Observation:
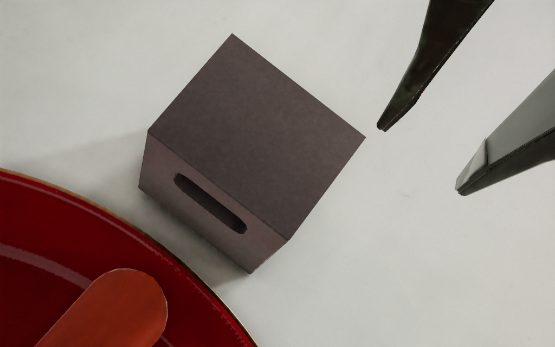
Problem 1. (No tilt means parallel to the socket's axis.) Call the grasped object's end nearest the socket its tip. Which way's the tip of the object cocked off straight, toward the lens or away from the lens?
Toward
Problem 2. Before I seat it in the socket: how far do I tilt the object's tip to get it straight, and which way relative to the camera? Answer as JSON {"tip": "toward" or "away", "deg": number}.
{"tip": "away", "deg": 2}
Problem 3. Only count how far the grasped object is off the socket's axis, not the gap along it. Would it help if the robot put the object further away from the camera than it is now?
No
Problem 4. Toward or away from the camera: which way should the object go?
Toward the camera
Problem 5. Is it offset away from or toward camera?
Away
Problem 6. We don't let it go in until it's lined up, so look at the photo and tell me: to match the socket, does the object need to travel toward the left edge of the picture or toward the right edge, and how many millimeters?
Toward the left edge, 1.4 mm
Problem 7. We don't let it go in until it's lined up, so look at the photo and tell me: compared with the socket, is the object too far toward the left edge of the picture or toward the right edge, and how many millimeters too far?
Toward the right edge, 1.4 mm
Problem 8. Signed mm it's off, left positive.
-1.4 mm
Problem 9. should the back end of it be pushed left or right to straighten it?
right
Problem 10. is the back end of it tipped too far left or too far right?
left
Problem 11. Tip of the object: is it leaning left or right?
Right.
